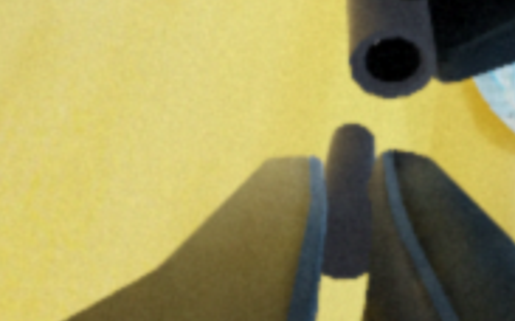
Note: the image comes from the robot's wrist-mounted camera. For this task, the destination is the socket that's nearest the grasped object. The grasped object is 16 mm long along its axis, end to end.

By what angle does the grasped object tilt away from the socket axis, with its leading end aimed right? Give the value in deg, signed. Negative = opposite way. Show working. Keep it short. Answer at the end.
Leading end at (352, 143)
10 mm back along its center line: (346, 205)
If it were straight, that would be at (354, 218)
The difference has a component of 6.9 px left
At about 11.11 px/mm, that's 6.9 / 11.11 = 0.6 mm
Its back end leans asin(0.6 / 10) = 3° that way, so its leading end points right
So: 3
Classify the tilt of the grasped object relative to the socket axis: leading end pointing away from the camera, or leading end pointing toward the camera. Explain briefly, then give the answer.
If it were straight, the grasped object would be seen about 42° from end-on
It's seen about 33° from end-on
Its back end leans 42 - 33 = 9° toward the camera, so its leading end points away from the camera
So: away
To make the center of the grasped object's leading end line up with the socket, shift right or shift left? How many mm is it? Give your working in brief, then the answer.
Leading end at (352, 143), socket at (393, 64)
Gap along the axis ≈ 1.4 mm
Pushed straight in, it lands at (352, 133)
Its miss has a component of 43.9 px left
Scale that way ≈ 10.25 px/mm
Offset = 43.9 / 10.25 = 4.3 mm
So: right, 4.3 mm
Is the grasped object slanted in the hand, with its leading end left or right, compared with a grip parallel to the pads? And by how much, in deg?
right, 3 deg
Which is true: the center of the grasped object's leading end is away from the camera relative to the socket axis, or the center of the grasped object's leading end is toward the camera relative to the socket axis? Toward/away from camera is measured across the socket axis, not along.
away
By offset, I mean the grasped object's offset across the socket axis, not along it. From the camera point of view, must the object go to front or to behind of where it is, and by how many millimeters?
To front, 8.3 mm
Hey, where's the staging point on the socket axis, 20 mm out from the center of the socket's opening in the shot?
(405, 219)
